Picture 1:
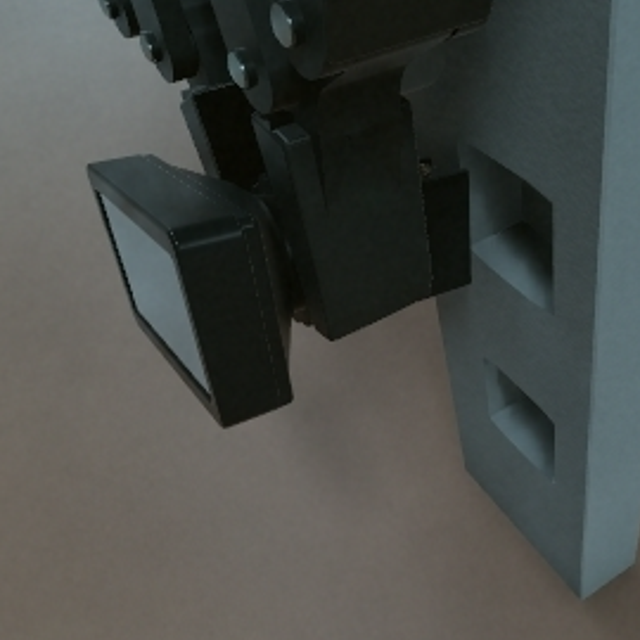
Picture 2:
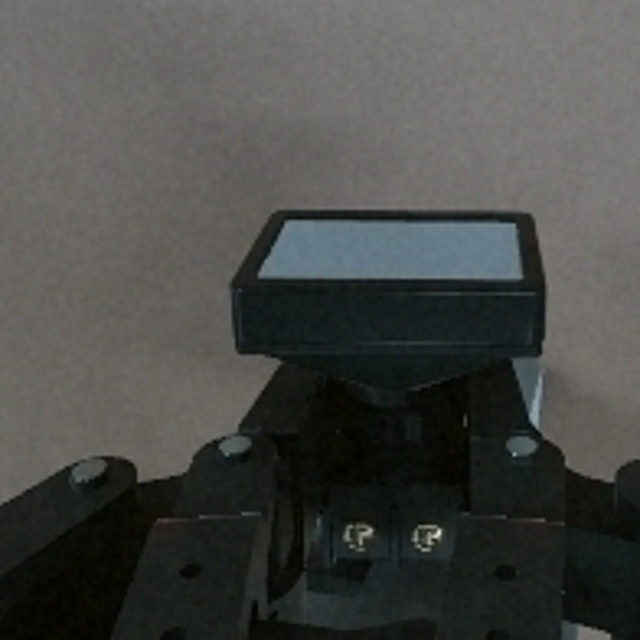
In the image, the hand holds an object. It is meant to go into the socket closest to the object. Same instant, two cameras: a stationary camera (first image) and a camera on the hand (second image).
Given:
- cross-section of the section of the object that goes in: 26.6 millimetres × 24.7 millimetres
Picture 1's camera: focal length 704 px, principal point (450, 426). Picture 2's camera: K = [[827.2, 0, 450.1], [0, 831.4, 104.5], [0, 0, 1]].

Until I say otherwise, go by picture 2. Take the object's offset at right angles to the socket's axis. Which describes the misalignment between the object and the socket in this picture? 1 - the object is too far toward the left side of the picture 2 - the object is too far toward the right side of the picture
2

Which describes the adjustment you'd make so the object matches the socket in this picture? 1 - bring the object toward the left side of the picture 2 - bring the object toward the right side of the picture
1

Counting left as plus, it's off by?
-18.4 mm

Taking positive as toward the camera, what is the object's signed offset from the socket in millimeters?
+2.0 mm

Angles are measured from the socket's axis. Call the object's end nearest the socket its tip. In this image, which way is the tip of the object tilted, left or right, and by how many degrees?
Right, 6 degrees

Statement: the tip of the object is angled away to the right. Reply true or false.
true

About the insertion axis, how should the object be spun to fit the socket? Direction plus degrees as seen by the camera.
CW 11°

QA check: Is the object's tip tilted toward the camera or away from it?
The tip is tilted 12° away from the camera.
